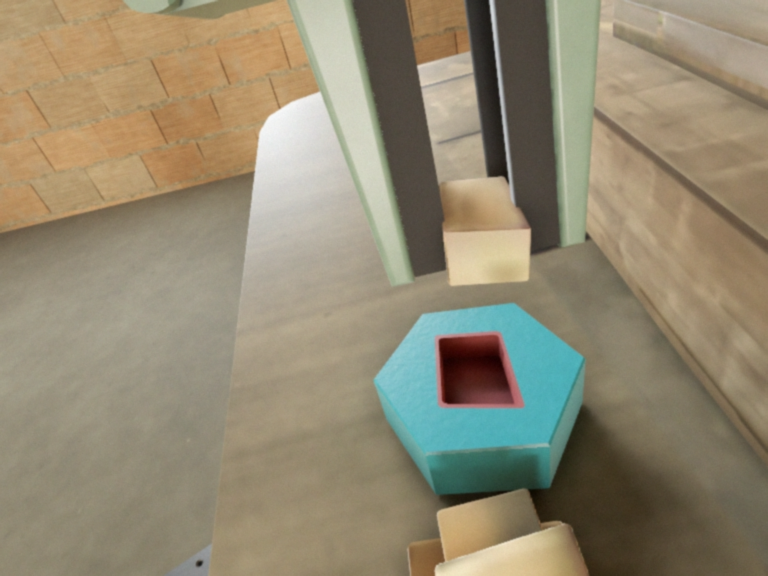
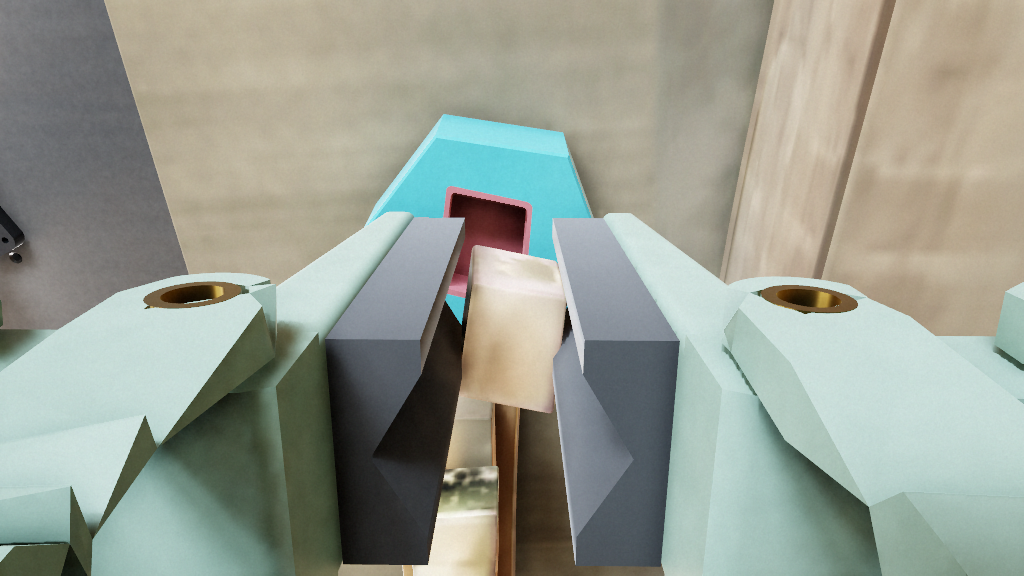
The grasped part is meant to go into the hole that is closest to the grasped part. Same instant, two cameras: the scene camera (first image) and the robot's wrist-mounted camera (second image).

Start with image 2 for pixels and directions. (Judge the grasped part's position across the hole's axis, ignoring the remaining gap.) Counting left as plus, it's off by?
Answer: -4.8 mm

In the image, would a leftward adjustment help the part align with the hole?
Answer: Yes

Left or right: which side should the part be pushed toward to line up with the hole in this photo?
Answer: left

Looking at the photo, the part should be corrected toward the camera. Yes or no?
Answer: No

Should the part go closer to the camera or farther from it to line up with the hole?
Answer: Farther

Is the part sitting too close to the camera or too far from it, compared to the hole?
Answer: Too close
